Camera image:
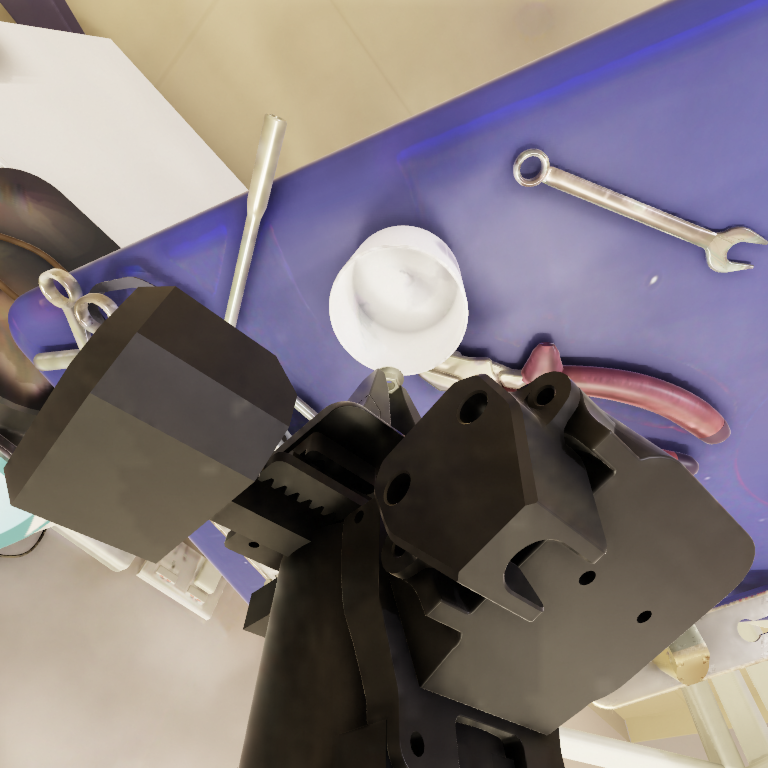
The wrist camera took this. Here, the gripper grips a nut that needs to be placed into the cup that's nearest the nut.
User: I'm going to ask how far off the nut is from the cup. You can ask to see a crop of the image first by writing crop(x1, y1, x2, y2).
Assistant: crop(240, 170, 600, 530)
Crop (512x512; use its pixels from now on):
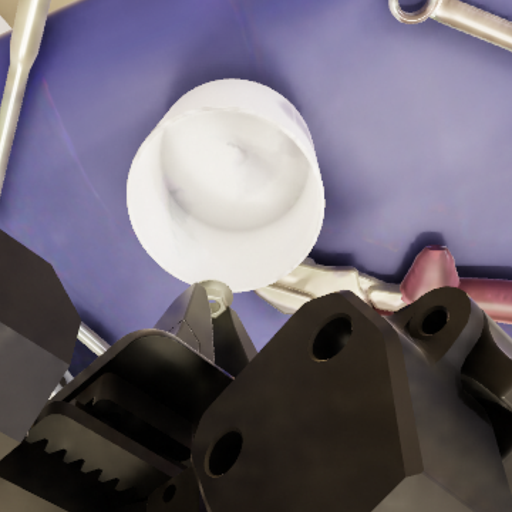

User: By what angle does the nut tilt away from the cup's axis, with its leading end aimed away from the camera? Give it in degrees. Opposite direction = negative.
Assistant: -4.1

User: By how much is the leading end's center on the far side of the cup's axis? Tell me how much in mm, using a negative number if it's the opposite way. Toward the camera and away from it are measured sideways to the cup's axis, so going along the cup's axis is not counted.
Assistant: +19

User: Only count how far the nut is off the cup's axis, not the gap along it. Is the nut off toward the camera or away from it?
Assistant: away
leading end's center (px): (211, 296)
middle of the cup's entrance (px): (223, 207)
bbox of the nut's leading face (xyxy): [189, 278, 232, 313]
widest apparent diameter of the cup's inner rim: 191 px
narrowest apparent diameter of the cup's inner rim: 176 px
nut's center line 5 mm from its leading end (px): (210, 306)
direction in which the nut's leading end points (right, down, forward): [0.01, -0.62, 0.78]
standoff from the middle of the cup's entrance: 26 mm
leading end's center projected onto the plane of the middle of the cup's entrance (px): (219, 257)
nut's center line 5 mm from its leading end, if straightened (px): (209, 304)
